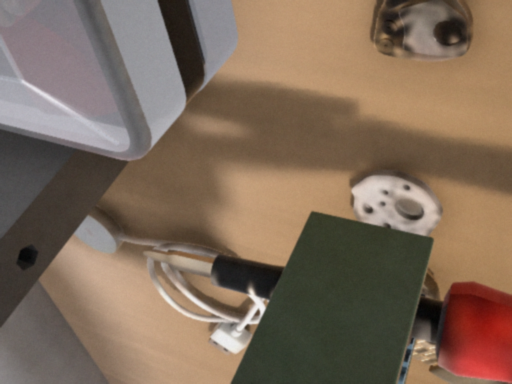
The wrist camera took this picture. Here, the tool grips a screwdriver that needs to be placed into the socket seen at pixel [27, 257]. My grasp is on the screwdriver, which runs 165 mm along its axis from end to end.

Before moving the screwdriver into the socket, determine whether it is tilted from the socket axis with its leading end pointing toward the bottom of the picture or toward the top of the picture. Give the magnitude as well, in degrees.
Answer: down, 3°
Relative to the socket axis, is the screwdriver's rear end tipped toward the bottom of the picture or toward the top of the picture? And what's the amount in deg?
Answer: up, 3°
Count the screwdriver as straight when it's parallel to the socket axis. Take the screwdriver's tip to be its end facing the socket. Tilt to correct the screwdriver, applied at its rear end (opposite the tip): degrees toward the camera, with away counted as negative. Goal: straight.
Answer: 6°
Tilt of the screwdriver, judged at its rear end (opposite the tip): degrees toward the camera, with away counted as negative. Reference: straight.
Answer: -6°
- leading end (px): [144, 252]
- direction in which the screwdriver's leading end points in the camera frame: [-0.92, -0.17, 0.36]
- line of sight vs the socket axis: 44°
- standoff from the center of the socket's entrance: 33.6 mm
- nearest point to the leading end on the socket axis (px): [131, 292]
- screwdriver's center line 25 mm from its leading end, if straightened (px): [238, 280]
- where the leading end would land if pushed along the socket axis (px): [40, 221]
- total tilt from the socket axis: 7°
